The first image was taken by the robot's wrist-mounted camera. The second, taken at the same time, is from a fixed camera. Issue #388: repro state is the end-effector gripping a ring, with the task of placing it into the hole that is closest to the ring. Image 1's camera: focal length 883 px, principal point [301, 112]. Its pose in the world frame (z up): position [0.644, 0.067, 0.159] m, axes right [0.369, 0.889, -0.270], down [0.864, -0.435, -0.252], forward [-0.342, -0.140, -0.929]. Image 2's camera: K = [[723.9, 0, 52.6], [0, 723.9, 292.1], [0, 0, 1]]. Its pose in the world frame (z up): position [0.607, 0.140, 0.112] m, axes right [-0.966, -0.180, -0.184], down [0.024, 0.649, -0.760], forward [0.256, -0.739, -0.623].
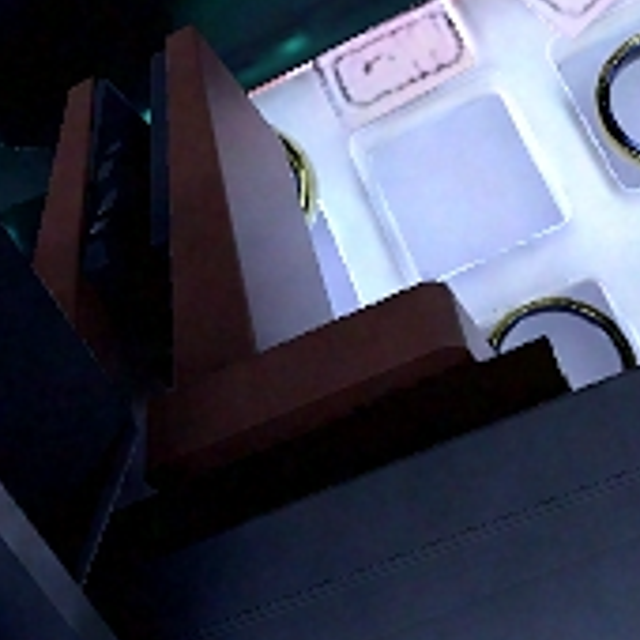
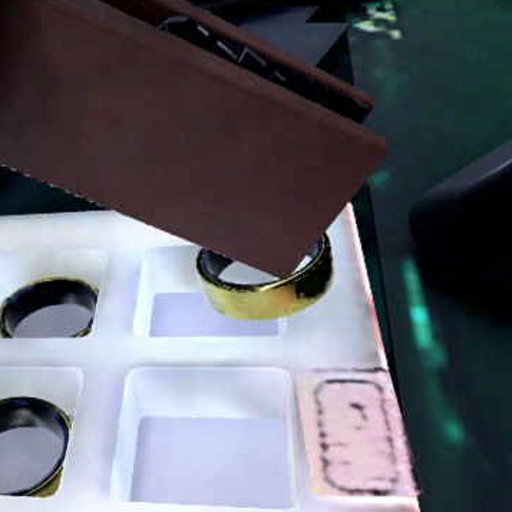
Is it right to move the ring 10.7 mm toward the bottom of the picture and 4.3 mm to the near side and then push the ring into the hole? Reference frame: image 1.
Not yet. Tilt the ring's rear end 8.8° toward the top of the picture and 3.8° to the far side, pivoting on its leading end. Then make that move, and guide it straight in.
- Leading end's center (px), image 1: [251, 193]
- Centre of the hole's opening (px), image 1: [259, 267]
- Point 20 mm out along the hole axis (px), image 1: [216, 254]
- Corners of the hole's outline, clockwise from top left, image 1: [162, 227], [302, 159], [365, 311], [215, 378]
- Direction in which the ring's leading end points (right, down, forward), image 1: [0.27, 0.09, 0.96]
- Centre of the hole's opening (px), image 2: [209, 287]
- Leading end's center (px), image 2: [266, 281]
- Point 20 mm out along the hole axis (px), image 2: [204, 201]
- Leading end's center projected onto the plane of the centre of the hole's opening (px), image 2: [266, 301]
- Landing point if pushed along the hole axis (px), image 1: [260, 198]
